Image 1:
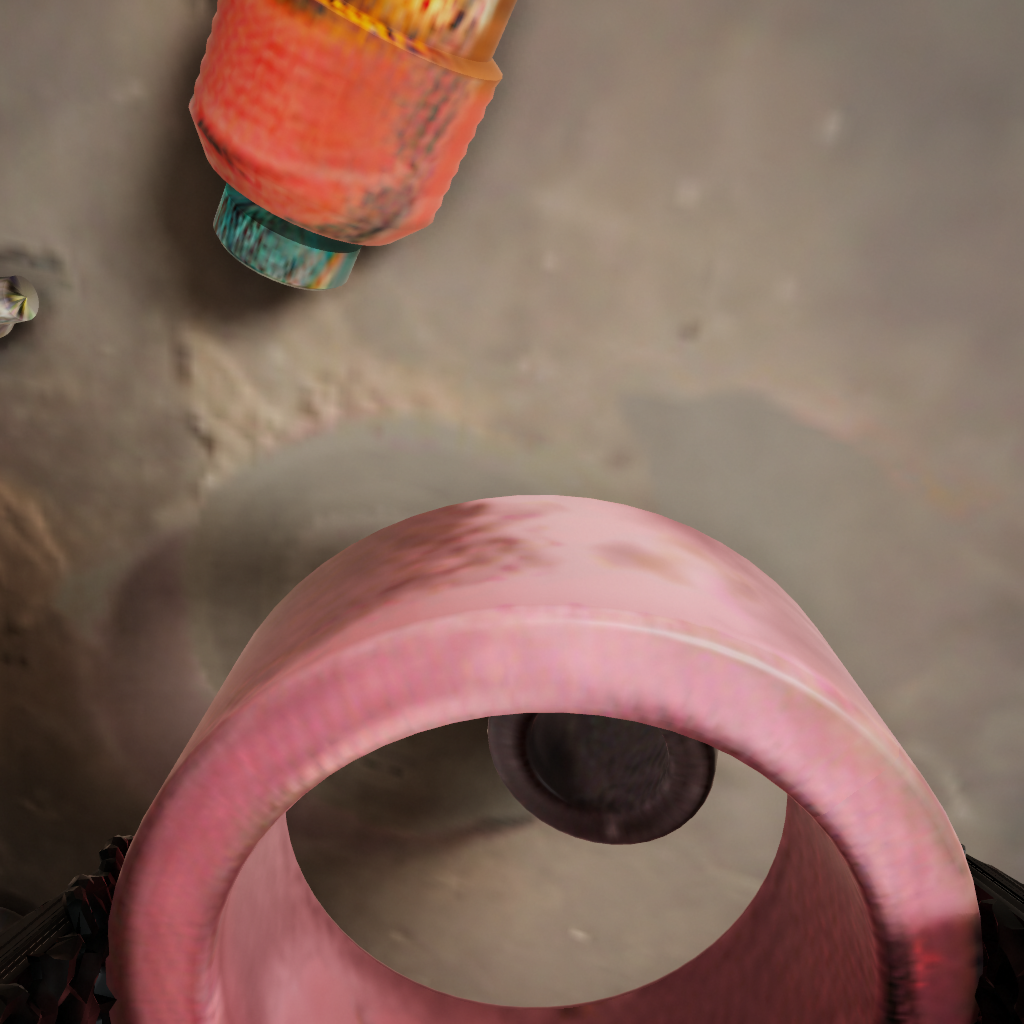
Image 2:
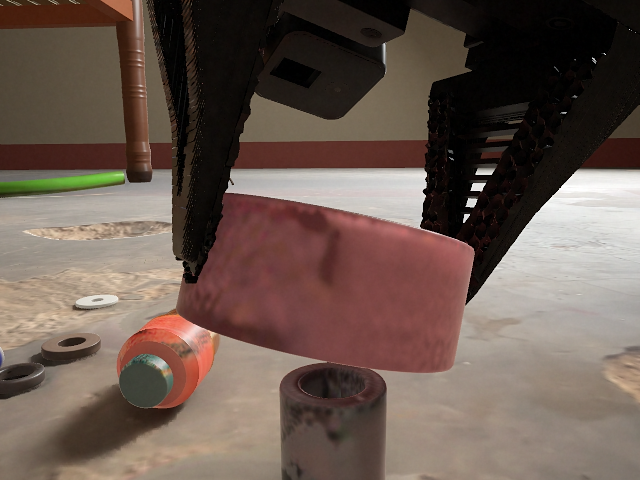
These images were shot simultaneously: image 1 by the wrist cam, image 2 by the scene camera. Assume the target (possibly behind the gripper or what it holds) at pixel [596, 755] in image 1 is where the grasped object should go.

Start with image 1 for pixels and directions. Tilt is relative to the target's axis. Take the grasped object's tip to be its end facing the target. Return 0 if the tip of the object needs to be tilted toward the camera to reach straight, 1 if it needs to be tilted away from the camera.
0

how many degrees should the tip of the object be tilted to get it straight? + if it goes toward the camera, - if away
+10°

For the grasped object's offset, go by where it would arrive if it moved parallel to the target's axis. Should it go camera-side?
No.

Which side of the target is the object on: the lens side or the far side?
the lens side

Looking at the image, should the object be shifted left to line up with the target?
No

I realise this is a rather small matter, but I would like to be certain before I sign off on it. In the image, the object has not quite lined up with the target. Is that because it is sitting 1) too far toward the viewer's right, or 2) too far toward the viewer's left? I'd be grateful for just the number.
2

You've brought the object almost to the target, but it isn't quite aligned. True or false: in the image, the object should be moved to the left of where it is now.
False

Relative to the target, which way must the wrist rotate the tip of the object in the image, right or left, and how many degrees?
Right, 14 degrees

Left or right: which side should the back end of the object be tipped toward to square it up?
Left
